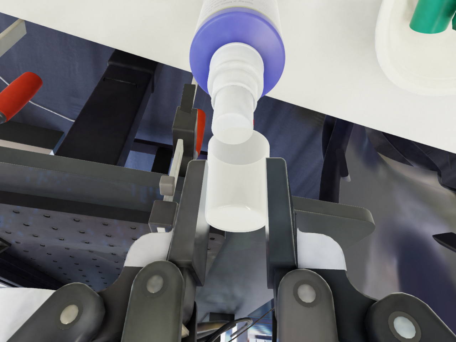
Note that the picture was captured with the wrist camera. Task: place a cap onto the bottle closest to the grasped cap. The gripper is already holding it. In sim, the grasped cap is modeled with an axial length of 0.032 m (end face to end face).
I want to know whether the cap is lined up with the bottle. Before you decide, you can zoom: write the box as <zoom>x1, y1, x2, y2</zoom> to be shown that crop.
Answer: <zoom>170, 100, 330, 260</zoom>
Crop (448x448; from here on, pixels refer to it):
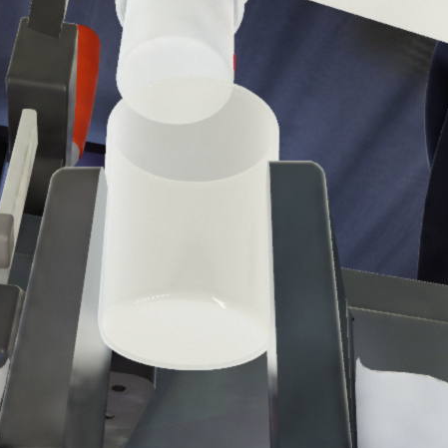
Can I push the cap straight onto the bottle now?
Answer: No. Tilt the cap's tail end 5° to the near side, pivoting on its leading end. Move the cap 3 mm left and 3 mm to the near side. Then slide it straight on.
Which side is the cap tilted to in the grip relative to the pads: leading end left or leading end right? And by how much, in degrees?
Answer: 0°
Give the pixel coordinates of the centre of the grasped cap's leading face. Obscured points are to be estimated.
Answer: (192, 134)
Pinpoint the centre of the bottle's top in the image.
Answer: (174, 85)
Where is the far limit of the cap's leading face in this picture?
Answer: (189, 184)
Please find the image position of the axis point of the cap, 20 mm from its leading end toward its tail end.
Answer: (188, 256)
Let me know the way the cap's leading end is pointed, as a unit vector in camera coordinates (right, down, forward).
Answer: [0.05, -0.83, 0.56]
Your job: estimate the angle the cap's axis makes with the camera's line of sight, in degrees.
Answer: 51
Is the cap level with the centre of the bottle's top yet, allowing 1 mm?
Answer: No
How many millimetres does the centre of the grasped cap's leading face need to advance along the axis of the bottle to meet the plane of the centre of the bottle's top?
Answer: 7 mm
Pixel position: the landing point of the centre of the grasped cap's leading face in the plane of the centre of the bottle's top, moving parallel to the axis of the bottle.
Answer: (193, 100)
